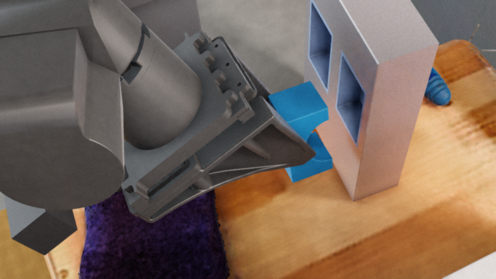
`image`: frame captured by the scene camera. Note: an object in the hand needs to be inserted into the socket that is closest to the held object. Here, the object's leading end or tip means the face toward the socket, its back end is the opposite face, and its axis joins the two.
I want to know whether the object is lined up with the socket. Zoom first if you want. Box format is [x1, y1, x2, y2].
[220, 0, 430, 210]
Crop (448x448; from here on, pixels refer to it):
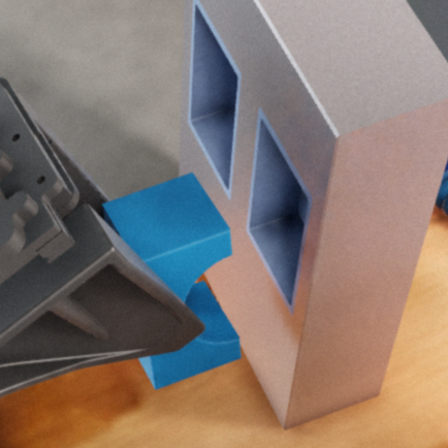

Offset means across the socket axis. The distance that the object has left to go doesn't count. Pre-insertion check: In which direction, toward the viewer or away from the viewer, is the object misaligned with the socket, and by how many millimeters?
Away from the viewer, 5.3 mm

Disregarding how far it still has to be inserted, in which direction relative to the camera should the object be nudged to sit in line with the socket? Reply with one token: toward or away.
toward

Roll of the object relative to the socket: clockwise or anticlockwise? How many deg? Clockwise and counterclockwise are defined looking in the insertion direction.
Anticlockwise, 13.9°

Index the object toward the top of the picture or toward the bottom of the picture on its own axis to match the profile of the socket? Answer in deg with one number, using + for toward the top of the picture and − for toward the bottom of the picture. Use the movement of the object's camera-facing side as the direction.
-13.9

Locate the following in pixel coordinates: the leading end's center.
(217, 267)

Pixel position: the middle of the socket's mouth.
(276, 215)

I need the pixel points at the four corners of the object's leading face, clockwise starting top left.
(191, 170), (231, 230), (242, 359), (205, 299)

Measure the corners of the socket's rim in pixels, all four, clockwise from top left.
(261, 117), (308, 200), (290, 307), (248, 229)

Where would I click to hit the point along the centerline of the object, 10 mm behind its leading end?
(188, 277)

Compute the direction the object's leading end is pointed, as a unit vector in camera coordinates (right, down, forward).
[0.93, -0.33, 0.14]

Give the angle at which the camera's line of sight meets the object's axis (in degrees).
76.2°

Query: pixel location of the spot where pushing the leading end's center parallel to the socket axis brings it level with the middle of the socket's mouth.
(281, 244)
